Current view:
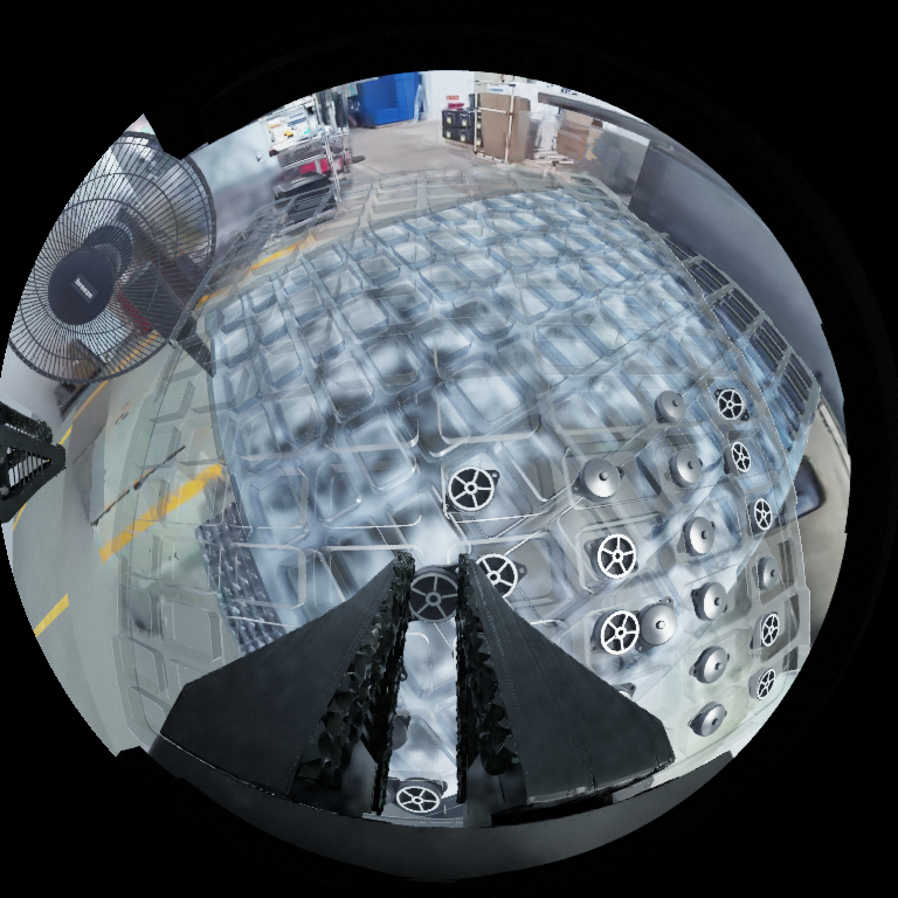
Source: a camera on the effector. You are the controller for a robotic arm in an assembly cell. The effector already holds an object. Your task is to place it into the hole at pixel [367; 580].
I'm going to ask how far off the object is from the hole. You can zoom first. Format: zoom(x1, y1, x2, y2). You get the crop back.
zoom(200, 380, 670, 850)
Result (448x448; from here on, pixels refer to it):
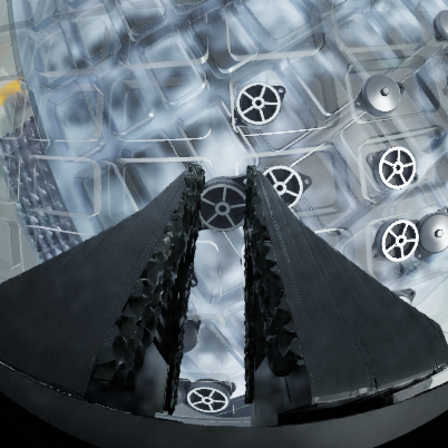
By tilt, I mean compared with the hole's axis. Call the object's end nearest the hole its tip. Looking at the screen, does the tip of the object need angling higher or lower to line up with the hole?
Lower
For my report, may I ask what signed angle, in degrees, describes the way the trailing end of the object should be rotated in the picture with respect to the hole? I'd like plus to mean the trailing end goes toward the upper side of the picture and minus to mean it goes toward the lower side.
+18°
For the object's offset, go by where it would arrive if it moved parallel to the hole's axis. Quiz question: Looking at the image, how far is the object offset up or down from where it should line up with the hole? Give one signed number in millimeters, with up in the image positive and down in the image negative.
-3 mm
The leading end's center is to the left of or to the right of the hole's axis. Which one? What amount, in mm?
right, 25 mm
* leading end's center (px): (223, 201)
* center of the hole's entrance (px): (159, 191)
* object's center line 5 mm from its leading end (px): (222, 206)
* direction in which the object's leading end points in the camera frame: [0.01, 0.08, 1.00]
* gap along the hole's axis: 5 mm
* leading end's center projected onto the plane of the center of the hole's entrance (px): (224, 200)
